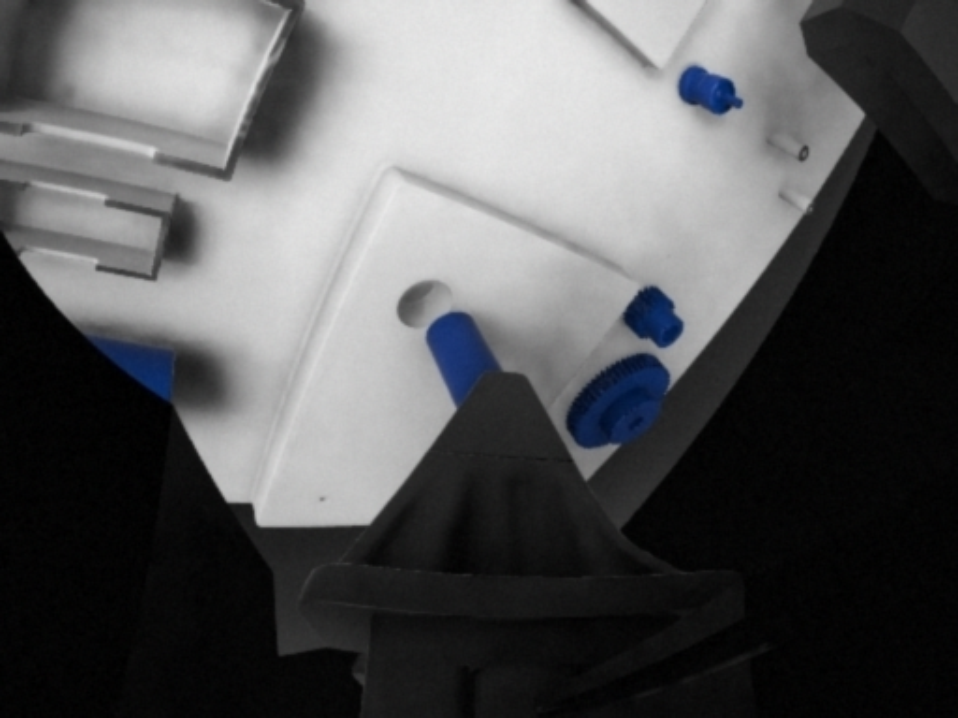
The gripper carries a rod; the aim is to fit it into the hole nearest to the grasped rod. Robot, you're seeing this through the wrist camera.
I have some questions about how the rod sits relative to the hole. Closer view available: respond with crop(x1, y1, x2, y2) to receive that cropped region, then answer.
crop(310, 240, 500, 430)
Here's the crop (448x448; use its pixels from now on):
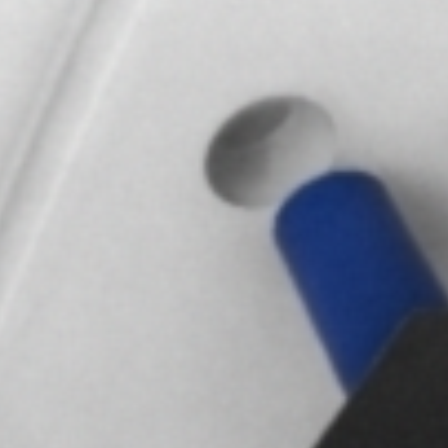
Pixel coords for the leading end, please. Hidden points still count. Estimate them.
(331, 216)
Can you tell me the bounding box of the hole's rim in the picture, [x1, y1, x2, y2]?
[206, 97, 336, 209]
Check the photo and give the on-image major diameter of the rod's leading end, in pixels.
125
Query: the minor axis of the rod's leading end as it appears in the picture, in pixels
86
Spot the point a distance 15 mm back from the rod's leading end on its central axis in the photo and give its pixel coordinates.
(373, 296)
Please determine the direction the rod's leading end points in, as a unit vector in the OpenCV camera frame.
[-0.37, -0.68, 0.64]
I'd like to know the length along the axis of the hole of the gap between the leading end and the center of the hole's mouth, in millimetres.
2.3
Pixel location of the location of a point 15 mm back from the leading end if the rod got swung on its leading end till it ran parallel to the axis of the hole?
(377, 292)
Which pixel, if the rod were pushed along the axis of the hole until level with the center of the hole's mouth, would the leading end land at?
(325, 205)
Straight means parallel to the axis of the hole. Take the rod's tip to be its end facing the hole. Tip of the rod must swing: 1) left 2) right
1
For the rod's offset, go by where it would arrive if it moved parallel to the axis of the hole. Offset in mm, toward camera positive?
-12.1 mm
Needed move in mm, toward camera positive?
12.1 mm
